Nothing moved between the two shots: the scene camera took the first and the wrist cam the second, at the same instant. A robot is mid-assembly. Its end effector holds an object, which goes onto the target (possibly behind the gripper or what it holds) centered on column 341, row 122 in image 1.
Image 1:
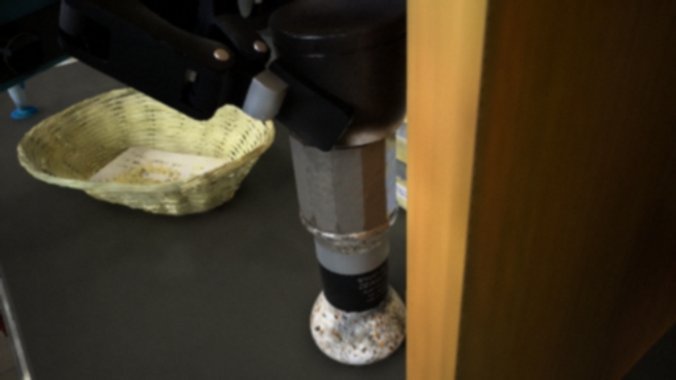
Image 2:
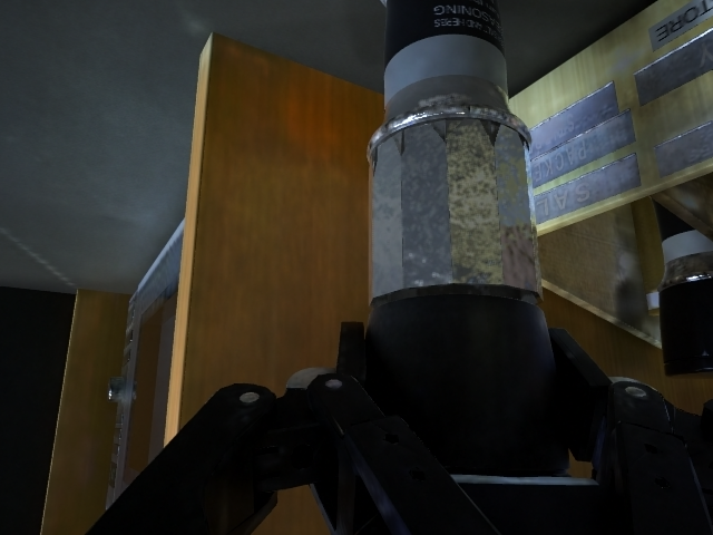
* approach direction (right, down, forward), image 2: [0.00, -0.96, 0.29]
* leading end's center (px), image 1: (350, 118)
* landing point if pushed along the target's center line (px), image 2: (453, 308)
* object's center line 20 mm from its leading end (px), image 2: (456, 382)
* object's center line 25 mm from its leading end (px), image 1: (345, 67)
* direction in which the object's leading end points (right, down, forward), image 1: [0.10, 0.81, 0.58]
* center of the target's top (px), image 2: (453, 305)
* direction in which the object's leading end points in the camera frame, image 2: [0.03, -0.95, 0.30]
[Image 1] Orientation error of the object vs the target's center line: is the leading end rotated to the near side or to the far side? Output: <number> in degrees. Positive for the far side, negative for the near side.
1
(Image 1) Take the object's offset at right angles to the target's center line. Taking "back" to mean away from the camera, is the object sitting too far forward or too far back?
too far forward
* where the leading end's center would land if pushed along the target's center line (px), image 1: (350, 122)
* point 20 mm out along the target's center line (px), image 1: (338, 81)
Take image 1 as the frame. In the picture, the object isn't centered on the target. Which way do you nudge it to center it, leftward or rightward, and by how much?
Leftward, 4.3 mm
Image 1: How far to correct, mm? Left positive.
4.3 mm
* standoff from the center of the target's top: 1.9 mm
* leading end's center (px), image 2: (454, 314)
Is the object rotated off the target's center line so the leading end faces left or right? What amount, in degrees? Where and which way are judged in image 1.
1° right
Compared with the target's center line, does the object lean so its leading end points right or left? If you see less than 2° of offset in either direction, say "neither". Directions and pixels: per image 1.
neither
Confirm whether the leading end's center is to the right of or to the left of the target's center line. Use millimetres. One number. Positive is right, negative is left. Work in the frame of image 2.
-0.1
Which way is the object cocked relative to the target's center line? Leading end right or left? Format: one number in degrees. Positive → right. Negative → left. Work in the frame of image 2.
1
